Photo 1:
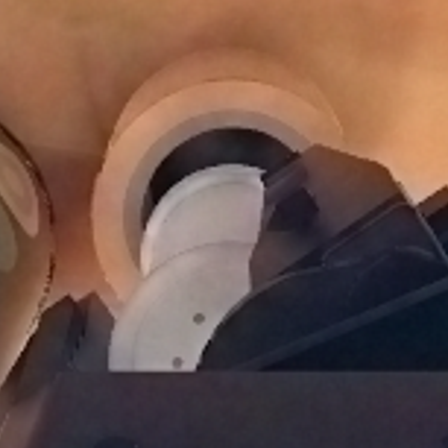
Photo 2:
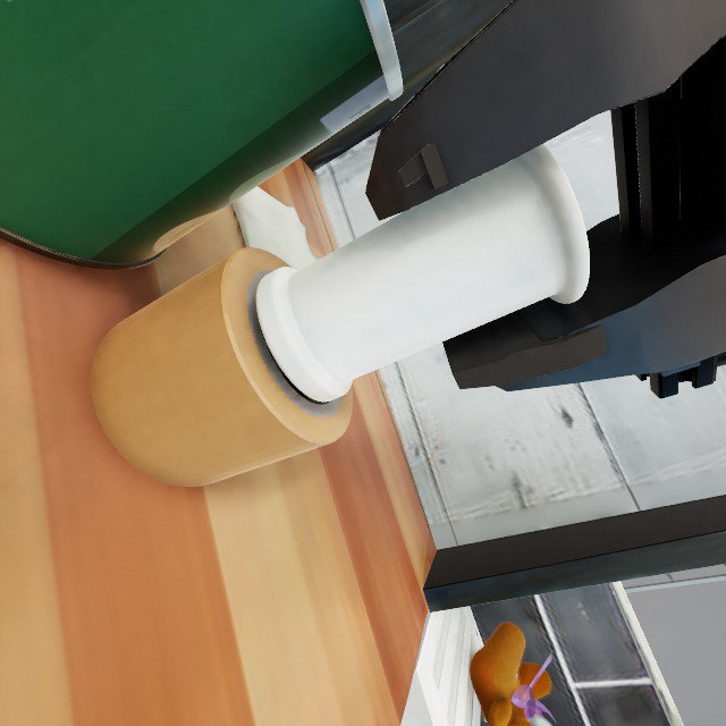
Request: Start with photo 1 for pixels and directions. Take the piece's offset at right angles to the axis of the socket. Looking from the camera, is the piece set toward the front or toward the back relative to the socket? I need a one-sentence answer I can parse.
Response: It is set toward the back.
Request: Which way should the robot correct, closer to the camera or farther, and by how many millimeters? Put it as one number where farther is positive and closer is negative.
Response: -5.5 mm
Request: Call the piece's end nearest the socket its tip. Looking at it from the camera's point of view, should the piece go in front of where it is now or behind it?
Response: front
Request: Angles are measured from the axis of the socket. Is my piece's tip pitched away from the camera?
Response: Yes.
